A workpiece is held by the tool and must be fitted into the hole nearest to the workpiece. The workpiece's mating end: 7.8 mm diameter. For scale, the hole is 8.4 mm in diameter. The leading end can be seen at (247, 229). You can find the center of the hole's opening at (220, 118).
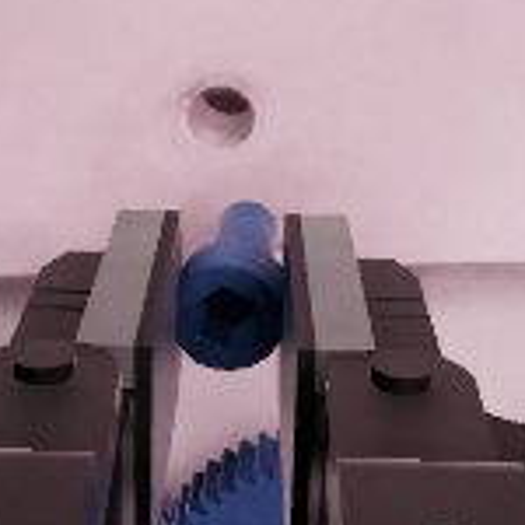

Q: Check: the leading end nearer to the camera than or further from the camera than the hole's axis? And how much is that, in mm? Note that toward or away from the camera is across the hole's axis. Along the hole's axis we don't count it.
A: 9.2 mm further
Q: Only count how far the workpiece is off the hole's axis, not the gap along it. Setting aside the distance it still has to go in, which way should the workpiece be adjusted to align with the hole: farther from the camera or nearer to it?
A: Nearer
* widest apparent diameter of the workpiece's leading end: 64 px
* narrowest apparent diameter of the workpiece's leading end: 59 px
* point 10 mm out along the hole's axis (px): (211, 148)
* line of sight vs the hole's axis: 22°
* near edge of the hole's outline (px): (227, 88)
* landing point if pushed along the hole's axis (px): (254, 195)
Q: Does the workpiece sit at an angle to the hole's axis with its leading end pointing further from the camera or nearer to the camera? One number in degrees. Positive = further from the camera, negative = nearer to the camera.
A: +5
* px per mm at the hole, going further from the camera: 7.4
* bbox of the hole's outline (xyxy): [187, 87, 252, 149]
